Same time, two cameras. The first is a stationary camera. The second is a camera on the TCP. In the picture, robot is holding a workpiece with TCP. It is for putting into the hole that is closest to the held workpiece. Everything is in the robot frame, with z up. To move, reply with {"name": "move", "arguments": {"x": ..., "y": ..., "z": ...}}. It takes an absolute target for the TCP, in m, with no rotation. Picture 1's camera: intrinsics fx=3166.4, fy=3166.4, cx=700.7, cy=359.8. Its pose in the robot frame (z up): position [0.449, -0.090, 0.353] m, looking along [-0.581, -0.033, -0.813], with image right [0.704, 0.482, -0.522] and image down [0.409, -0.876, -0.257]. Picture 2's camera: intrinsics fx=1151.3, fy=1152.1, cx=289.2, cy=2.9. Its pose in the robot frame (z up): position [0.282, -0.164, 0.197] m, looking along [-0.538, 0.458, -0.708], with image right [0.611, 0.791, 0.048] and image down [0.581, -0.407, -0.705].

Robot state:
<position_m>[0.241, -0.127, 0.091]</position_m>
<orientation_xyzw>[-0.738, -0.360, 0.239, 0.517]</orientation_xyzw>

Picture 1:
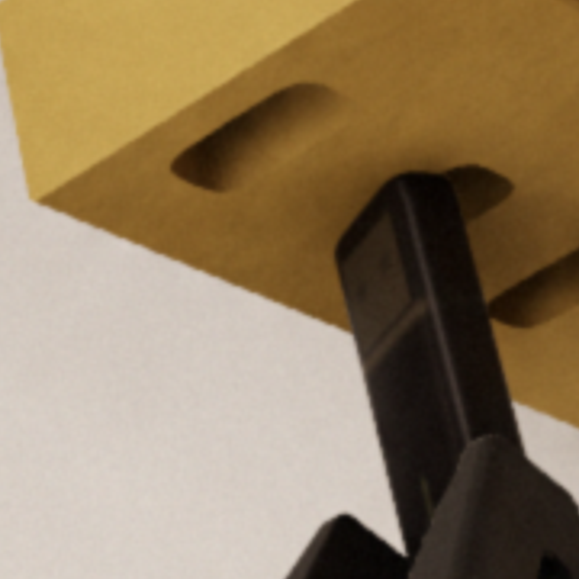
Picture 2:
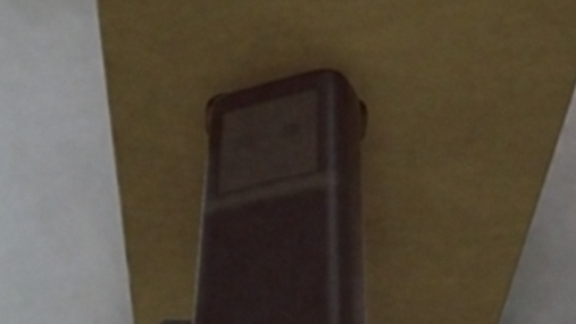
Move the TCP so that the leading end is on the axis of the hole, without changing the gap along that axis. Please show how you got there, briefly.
Now at [0.241, -0.127, 0.091]
Move by [0.000, 0.000, -0.006]
x: 0.241 + 0.000 = 0.241
y: -0.127 + 0.000 = -0.127
z: 0.091 - 0.006 = 0.085
Answer: {"name": "move", "arguments": {"x": 0.241, "y": -0.127, "z": 0.085}}
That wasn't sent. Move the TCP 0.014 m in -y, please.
{"name": "move", "arguments": {"x": 0.241, "y": -0.141, "z": 0.091}}
